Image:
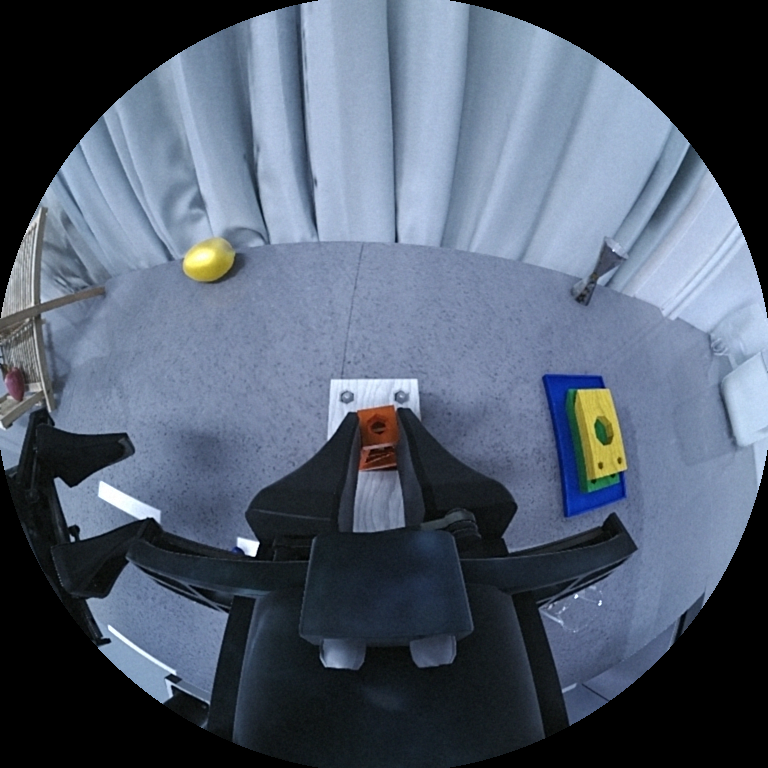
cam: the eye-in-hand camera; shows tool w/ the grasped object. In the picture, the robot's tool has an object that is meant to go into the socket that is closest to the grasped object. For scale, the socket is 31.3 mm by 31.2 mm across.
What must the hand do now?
Roll the object 9 deg clockwise, as seen from its upper end. Move the object 2.0 mm left. Then push it straight in.
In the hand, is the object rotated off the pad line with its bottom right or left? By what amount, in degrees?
0 deg
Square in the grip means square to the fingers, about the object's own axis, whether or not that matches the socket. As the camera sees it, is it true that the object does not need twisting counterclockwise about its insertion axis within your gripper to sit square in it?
Yes
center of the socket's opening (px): (374, 443)
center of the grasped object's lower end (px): (378, 442)
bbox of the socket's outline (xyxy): [346, 417, 402, 470]
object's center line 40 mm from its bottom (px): (378, 425)
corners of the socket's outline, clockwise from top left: (348, 418), (400, 417), (402, 470), (346, 470)
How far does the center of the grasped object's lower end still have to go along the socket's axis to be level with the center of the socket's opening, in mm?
Can't tell exactly from nearly end-on: roughly 0 to 14 mm. A look from the side would settle it.
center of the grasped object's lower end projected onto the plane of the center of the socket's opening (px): (378, 443)
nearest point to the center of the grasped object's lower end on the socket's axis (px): (374, 443)
